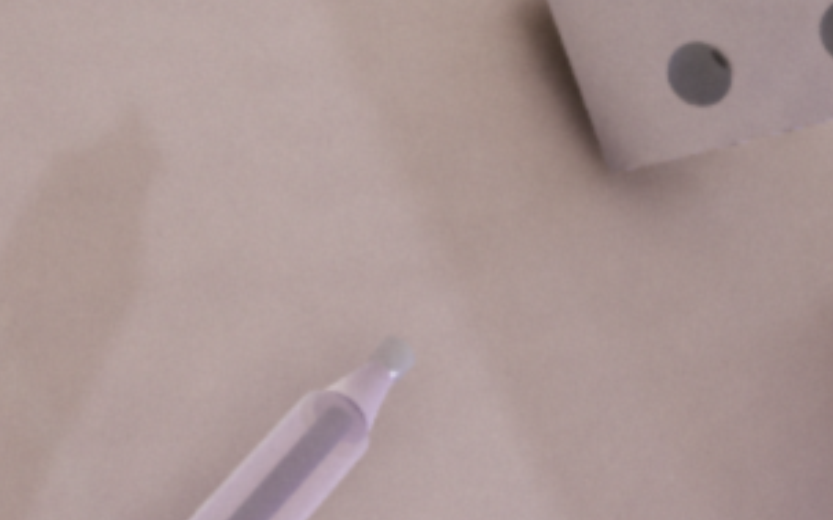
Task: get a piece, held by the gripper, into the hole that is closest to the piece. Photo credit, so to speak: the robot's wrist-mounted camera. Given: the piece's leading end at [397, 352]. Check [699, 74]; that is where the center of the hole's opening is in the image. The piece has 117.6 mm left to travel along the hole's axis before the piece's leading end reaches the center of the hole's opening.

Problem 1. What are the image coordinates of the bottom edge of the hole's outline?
[696, 106]
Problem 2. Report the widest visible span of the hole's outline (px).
68 px
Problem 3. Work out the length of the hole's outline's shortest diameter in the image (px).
61 px
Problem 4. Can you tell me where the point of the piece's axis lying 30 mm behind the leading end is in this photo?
[272, 492]
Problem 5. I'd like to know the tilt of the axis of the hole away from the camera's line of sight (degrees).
25°
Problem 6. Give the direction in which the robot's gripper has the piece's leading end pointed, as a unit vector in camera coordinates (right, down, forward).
[0.53, -0.46, 0.71]
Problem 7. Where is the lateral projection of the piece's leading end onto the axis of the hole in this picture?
[402, 319]
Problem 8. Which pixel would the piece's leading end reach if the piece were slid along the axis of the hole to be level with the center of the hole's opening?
[694, 99]
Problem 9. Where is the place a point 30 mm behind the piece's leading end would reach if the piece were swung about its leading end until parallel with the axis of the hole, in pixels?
[279, 453]
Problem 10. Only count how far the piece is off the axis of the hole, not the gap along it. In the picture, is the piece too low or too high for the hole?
It's too low in the picture.
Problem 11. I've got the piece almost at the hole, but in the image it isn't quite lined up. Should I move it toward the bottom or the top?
top
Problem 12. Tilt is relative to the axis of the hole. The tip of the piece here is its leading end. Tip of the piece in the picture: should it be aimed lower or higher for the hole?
lower
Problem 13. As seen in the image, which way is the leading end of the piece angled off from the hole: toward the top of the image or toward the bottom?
top
